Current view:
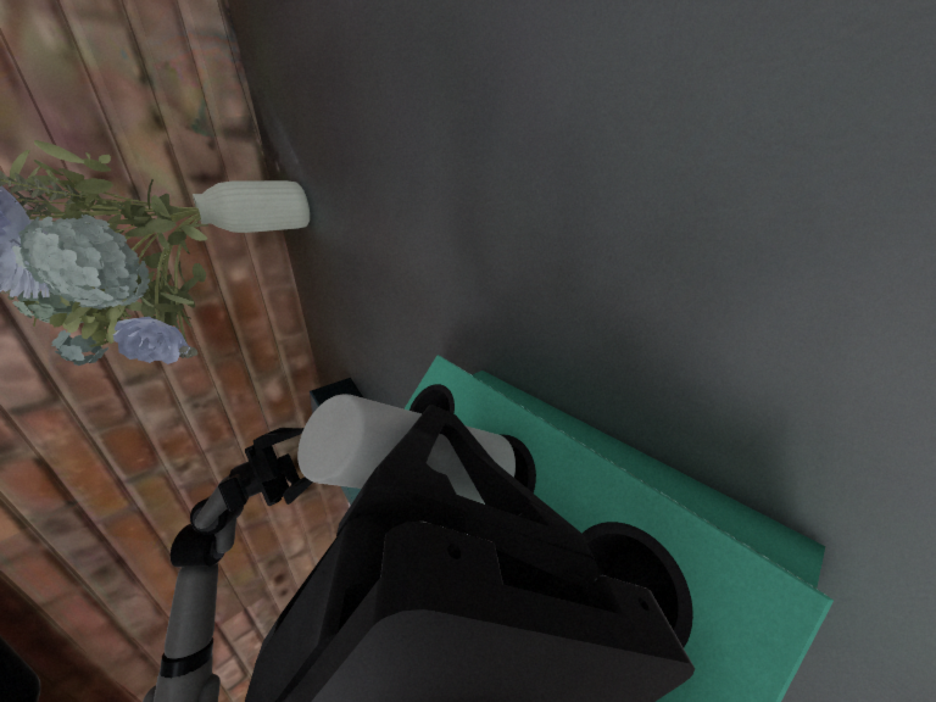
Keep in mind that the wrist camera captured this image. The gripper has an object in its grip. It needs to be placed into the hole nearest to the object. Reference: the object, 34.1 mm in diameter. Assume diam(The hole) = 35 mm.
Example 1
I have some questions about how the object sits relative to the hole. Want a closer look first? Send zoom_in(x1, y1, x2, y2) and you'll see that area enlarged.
zoom_in(240, 240, 610, 610)
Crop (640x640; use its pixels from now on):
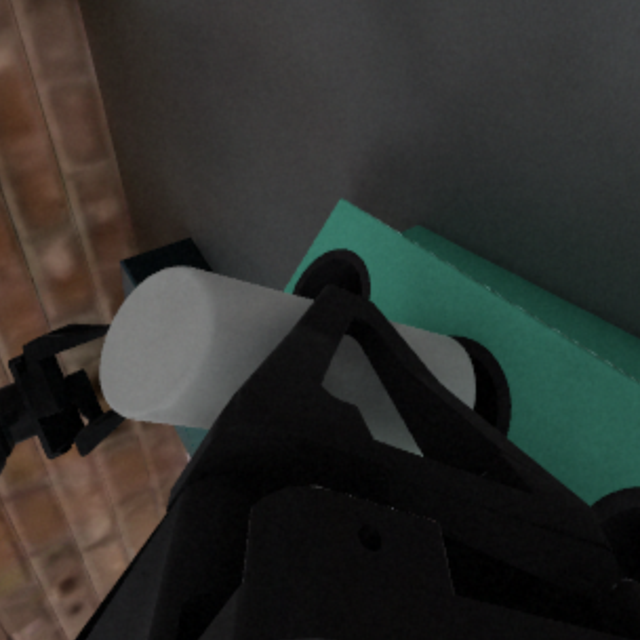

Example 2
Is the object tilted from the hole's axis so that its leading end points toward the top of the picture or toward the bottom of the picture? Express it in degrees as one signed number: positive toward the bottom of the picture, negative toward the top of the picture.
-3.9

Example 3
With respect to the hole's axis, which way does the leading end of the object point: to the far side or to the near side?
Near side
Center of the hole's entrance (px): (445, 407)
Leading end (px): (437, 394)
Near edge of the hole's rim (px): (496, 423)
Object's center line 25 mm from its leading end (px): (368, 380)
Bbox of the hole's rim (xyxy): [399, 348, 497, 472]
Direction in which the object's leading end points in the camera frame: [0.80, 0.33, 0.51]
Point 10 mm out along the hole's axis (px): (427, 402)
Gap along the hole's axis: 0.0050 m
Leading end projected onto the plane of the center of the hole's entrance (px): (446, 397)
